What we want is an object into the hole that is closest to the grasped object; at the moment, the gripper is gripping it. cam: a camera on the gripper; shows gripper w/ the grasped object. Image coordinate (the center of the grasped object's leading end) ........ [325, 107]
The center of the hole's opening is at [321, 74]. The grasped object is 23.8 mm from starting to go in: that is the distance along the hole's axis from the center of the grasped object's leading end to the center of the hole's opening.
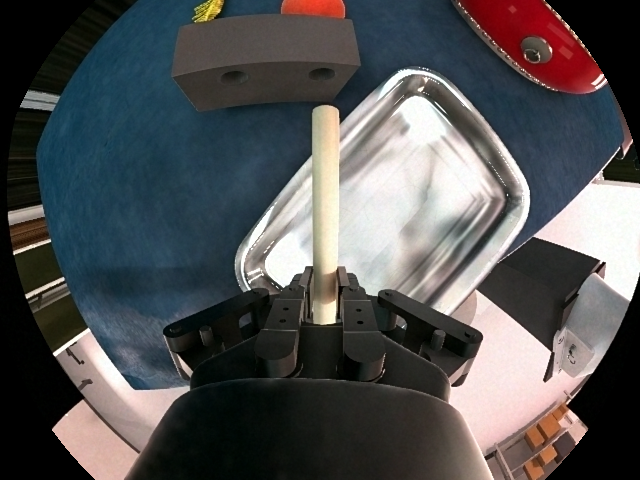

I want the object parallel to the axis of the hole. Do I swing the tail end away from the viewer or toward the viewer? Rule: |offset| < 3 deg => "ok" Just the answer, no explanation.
Toward
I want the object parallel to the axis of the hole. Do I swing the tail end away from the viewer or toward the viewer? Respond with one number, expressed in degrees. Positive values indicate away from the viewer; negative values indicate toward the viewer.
-4
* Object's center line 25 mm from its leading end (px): [325, 145]
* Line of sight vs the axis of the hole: 60 deg
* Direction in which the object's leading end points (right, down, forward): [0.00, -0.96, -0.28]
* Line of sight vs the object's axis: 73 deg
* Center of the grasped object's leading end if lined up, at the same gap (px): [325, 106]
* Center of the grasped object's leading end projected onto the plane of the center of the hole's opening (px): [322, 75]
